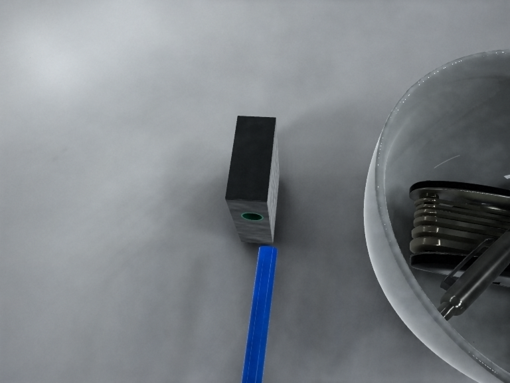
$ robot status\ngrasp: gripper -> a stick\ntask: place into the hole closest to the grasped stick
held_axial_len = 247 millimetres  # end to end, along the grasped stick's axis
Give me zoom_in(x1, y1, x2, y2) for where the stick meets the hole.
zoom_in(220, 180, 350, 310)
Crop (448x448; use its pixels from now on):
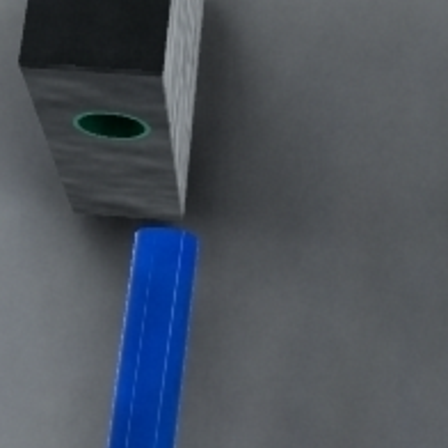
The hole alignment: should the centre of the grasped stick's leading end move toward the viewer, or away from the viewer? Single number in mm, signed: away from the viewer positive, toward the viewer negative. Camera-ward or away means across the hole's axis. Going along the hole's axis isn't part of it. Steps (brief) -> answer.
Leading end at [167, 236], hole at [111, 126]
Gap along the axis ≈ 15.6 mm
Pushed straight in, it lands at [178, 122]
Its miss has a component of 11.2 px toward the viewer
Scale that way ≈ 2.65 px/mm
Offset = 11.2 / 2.65 = 4.2 mm
So: 4.2
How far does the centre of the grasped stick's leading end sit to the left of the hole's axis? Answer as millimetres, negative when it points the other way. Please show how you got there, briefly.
Leading end at [167, 236], hole at [111, 126]
Gap along the axis ≈ 15.6 mm
Pushed straight in, it lands at [178, 122]
Its miss has a component of 66.2 px to the right
Scale that way ≈ 7.5 px/mm
Offset = 66.2 / 7.5 = 8.8 mm
So: -8.8
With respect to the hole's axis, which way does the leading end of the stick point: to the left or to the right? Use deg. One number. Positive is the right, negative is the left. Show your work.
Leading end at [167, 236]
20 mm back along its center line: [148, 396]
If it were straight, that would be at [151, 396]
The difference has a component of 2.8 px to the left
At about 8.22 px/mm, that's 2.8 / 8.22 = 0.3 mm
Its back end leans asin(0.3 / 20) = 1° that way, so its leading end points to the right
So: 1
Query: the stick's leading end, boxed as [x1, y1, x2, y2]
[135, 227, 198, 246]
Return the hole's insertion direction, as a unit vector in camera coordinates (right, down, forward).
[0.11, -0.91, 0.40]
